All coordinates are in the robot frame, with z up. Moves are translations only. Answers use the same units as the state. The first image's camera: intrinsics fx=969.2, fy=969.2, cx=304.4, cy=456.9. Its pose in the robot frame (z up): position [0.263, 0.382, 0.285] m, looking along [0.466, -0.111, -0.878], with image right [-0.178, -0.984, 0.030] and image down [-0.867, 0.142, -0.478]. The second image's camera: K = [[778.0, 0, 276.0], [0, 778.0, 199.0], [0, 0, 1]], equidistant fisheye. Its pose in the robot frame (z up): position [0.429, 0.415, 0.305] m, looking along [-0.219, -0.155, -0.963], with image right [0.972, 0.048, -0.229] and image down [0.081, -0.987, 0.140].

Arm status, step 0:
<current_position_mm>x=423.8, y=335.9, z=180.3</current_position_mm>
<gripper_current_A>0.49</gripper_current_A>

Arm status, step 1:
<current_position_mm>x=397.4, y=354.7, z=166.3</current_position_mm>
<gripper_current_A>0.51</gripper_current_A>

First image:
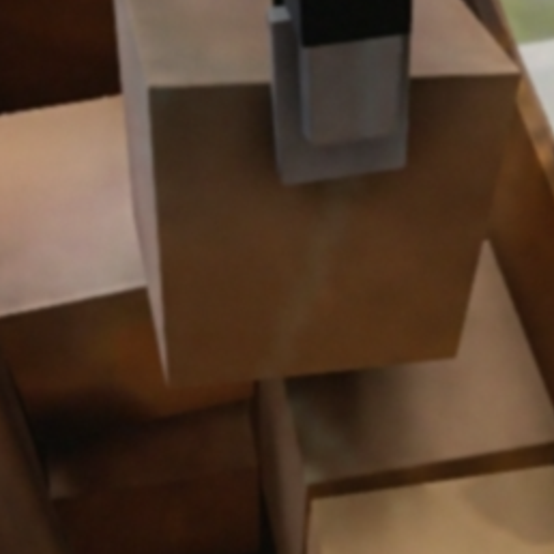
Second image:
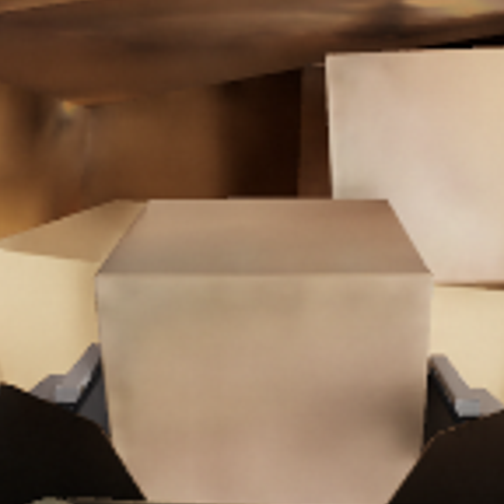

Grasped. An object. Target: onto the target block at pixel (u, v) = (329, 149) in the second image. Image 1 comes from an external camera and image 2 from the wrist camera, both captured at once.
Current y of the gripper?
354.7 mm

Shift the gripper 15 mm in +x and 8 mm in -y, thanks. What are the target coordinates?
x=412.4, y=346.7, z=166.3

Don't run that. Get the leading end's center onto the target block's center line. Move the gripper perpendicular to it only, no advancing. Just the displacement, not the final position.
x=2.0, y=34.3, z=0.0
